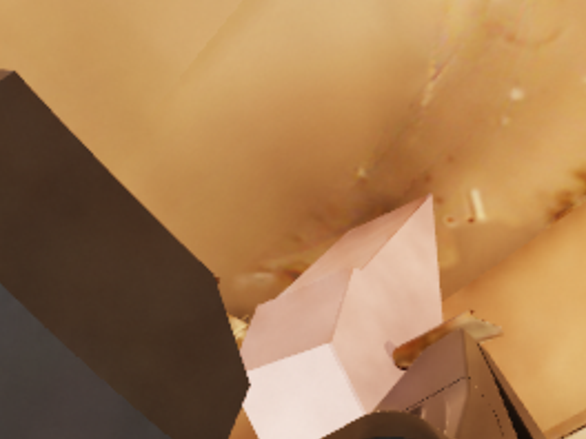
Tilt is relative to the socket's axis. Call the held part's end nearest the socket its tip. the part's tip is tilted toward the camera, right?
yes

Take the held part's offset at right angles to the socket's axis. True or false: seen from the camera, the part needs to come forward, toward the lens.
False

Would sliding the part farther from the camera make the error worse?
No
